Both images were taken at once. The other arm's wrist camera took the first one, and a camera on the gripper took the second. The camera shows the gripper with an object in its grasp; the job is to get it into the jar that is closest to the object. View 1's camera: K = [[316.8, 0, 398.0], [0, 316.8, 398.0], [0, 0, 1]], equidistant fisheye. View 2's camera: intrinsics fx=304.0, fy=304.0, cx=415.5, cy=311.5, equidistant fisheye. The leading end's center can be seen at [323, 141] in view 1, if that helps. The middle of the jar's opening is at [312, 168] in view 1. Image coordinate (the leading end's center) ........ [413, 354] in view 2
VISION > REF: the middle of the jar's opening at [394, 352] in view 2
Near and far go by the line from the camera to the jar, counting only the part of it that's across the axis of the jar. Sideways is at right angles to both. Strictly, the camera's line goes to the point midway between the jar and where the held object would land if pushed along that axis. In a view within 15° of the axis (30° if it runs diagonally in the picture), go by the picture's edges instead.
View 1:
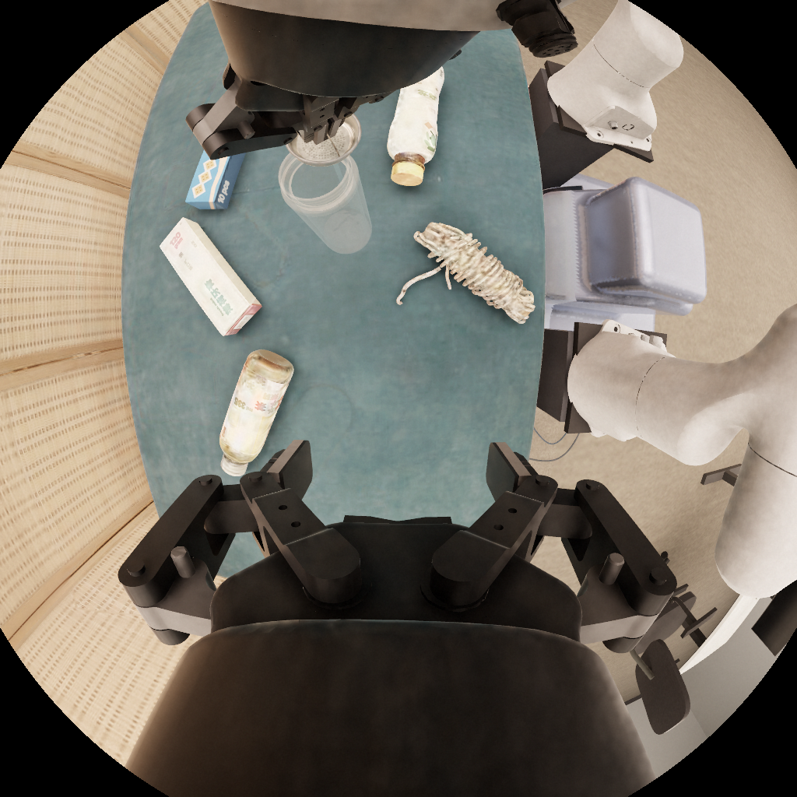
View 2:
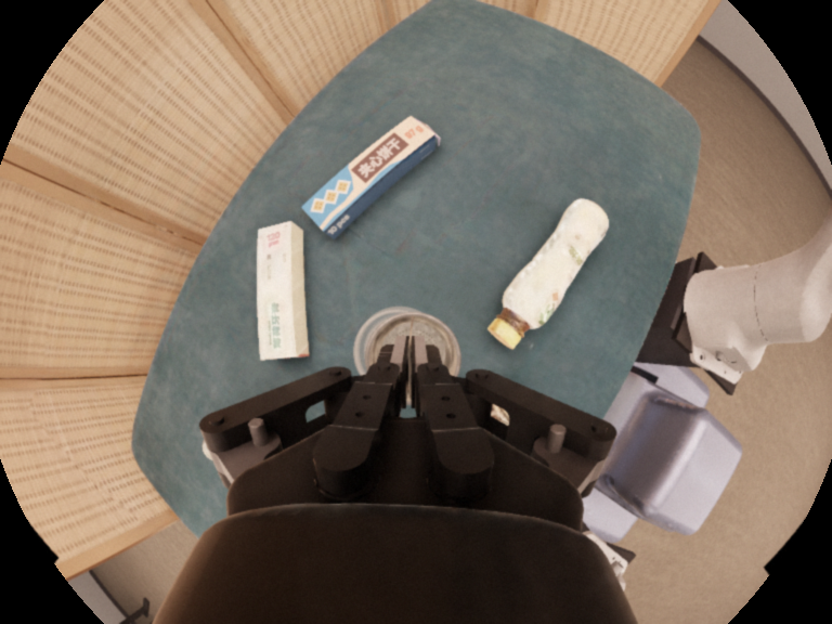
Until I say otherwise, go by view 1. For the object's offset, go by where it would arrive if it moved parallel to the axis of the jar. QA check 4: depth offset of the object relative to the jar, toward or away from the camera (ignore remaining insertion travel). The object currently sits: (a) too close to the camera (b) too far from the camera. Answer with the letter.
b
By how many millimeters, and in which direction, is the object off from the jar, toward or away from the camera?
3 mm away from the camera
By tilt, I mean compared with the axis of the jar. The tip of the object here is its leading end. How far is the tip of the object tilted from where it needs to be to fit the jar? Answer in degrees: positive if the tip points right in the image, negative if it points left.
-7.6°
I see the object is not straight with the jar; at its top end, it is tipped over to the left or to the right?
It is tipped to the right.
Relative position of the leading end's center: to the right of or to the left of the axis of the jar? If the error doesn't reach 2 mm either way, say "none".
Right
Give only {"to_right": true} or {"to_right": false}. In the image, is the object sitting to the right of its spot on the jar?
{"to_right": true}
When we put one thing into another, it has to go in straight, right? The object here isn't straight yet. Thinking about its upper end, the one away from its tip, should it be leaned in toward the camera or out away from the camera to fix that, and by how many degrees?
Out away from the camera, 8.2 degrees.
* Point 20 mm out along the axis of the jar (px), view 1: [306, 157]
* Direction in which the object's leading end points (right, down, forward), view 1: [-0.19, -0.31, 0.93]
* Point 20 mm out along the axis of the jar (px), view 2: [388, 353]
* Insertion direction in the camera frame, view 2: [0.10, 0.09, 0.99]
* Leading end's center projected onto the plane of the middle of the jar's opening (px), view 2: [417, 352]
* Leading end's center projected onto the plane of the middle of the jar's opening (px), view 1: [330, 158]
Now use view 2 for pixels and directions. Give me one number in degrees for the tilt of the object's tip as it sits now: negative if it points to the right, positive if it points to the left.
+6.2°
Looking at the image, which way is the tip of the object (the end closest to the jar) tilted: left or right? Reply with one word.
left
